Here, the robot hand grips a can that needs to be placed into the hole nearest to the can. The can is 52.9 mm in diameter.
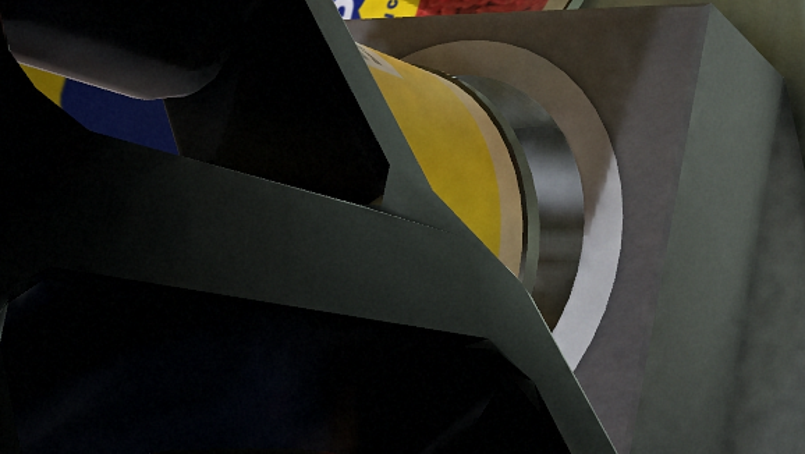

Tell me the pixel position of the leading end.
(382, 248)
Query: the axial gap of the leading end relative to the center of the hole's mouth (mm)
8.2
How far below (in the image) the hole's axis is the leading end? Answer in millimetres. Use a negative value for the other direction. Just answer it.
3.0
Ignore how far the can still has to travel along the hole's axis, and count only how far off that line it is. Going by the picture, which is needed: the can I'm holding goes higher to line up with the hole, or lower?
higher
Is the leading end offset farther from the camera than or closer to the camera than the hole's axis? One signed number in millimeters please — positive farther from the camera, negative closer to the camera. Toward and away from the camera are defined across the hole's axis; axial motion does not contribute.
0.1
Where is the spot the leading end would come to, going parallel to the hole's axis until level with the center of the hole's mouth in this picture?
(416, 262)
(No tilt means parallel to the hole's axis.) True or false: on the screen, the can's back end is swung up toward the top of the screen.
False
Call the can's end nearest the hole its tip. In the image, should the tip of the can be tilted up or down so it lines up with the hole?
down
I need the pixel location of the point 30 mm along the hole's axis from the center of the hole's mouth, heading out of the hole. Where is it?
(288, 183)
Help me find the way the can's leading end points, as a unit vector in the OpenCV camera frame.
[0.59, 0.19, 0.79]
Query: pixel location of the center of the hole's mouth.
(424, 243)
